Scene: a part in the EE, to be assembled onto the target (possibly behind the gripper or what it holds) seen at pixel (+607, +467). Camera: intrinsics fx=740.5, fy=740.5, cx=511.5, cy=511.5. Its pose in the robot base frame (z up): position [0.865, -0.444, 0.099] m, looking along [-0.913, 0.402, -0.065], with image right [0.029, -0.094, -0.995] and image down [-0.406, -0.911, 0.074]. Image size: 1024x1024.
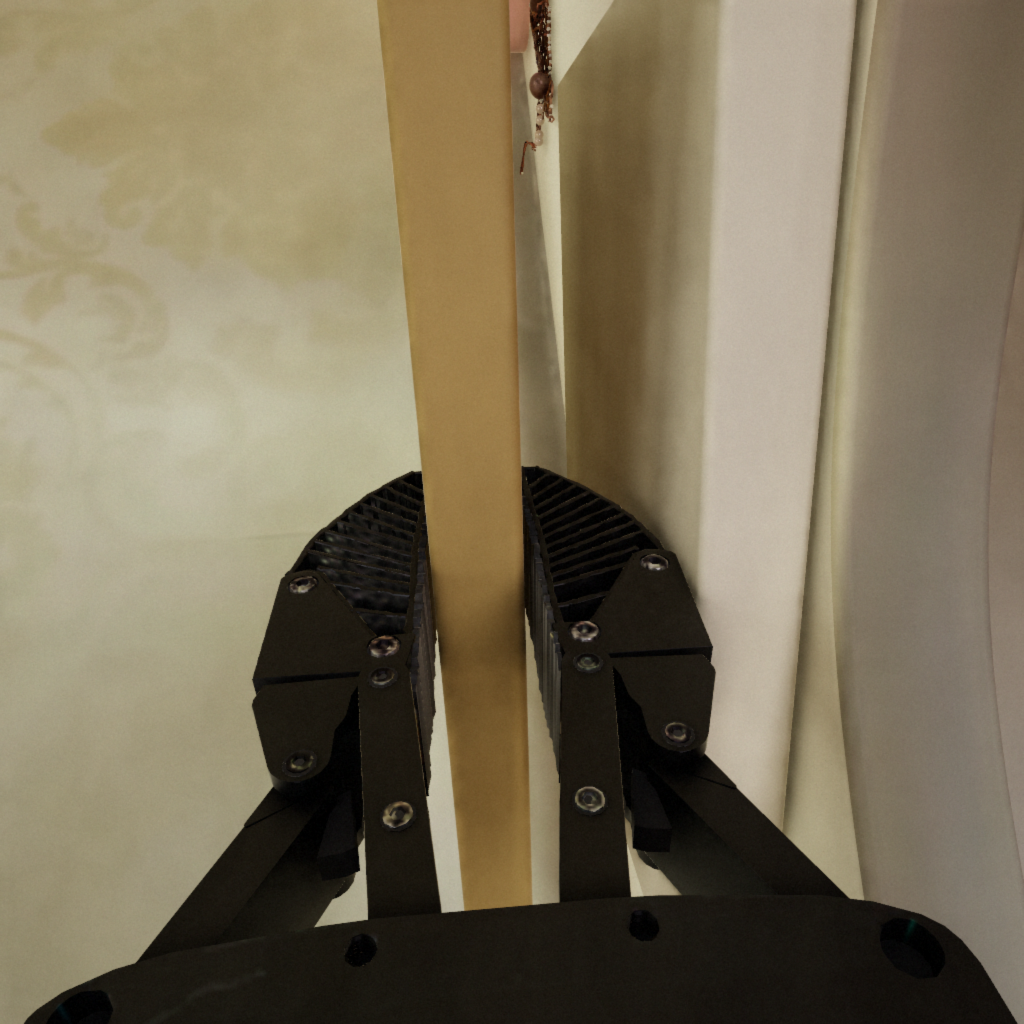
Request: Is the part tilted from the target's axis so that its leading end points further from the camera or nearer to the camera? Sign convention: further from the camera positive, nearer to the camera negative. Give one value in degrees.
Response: -1
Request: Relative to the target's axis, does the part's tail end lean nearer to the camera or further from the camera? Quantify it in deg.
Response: Further, 1 degree
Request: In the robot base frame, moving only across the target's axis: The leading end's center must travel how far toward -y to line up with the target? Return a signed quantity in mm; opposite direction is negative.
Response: 14.8
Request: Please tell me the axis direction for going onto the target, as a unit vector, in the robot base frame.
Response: [0.00, 0.00, -1.00]
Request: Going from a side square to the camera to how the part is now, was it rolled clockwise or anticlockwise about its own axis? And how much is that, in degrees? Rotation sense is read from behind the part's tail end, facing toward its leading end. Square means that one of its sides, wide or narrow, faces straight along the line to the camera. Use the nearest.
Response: Clockwise, 23 degrees
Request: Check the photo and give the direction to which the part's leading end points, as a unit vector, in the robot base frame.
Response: [0.01, -0.02, -1.00]
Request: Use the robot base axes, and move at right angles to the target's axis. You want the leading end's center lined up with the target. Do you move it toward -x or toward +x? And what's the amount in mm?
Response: +x, 6.6 mm
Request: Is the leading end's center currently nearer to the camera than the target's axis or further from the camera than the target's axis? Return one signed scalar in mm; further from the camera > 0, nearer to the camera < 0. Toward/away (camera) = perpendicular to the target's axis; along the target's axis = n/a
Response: 12.8
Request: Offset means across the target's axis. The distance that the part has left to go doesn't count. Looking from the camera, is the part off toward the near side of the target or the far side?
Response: Far side
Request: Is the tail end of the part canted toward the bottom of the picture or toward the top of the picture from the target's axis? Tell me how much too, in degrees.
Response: Up, 1 degree
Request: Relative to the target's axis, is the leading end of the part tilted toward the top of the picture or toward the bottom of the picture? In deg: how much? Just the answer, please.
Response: Down, 1 degree
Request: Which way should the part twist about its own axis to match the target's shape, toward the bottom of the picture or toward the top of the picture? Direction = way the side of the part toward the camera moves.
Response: Up
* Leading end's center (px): [501, 439]
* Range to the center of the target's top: 20.4 cm
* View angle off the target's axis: 79 degrees
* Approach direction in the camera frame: [1.00, -0.07, 0.06]
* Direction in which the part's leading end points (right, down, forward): [1.00, -0.06, 0.05]
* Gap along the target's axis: 27.5 mm
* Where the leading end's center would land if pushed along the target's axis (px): [596, 432]
